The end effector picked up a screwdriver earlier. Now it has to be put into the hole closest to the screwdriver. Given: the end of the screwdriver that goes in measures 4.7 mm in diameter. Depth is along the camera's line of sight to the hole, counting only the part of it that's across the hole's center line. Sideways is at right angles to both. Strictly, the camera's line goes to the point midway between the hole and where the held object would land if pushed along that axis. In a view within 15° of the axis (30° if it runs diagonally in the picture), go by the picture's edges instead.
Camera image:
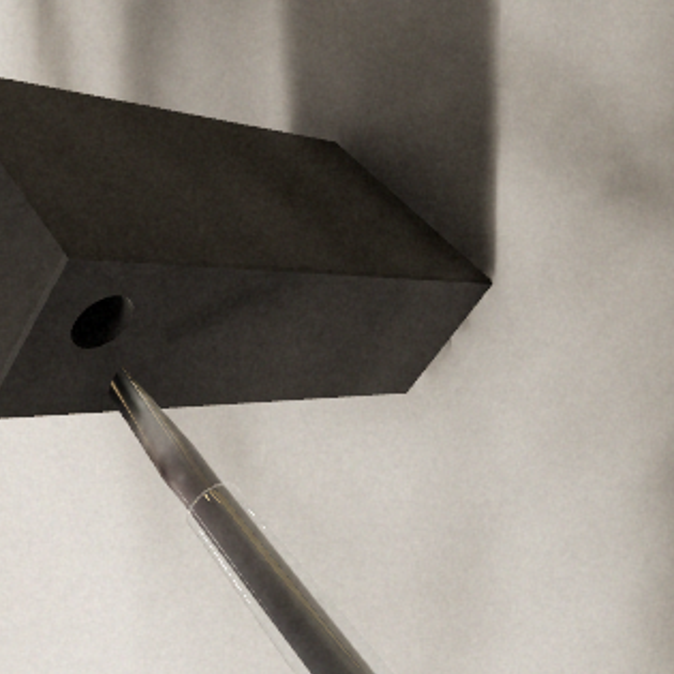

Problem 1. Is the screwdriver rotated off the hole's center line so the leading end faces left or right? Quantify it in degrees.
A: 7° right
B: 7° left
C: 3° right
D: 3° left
D
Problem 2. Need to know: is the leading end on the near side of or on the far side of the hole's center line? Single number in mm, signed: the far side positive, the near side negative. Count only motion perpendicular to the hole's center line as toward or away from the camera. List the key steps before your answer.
Leading end at [115, 380], hole at [102, 322]
Gap along the axis ≈ 2.3 mm
Pushed straight in, it lands at [102, 361]
Its miss has a component of 32.3 px to the far side
Scale that way ≈ 6.61 px/mm
Offset = 32.3 / 6.61 = 4.9 mm
So: 4.9
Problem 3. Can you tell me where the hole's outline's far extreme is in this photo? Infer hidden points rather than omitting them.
[113, 339]
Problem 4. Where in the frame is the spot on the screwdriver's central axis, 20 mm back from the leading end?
[259, 566]
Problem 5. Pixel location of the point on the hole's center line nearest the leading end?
[115, 341]
